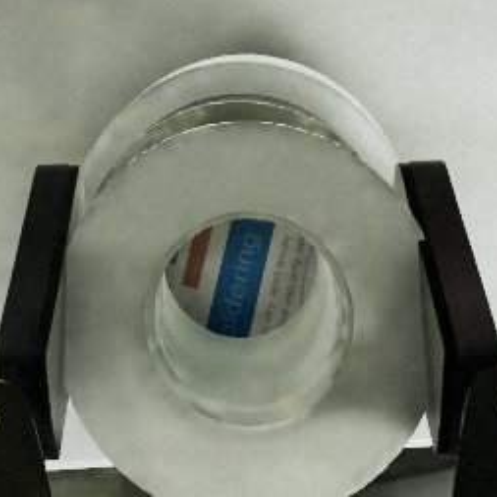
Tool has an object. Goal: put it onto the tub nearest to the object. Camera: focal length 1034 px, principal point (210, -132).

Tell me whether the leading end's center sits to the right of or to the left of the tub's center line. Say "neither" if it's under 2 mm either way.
neither
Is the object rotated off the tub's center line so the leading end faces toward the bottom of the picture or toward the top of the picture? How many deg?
1.2° down
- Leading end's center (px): (240, 258)
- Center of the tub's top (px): (241, 248)
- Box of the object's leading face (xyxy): [82, 100, 397, 423]
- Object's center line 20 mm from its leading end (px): (242, 283)
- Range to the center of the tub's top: 19.7 cm
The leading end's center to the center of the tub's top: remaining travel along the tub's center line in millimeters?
Unclear when looking along the axis: probably 0 to 15 mm. A look from the side would help.
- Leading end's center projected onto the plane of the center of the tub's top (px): (239, 248)
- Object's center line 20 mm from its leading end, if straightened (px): (242, 286)
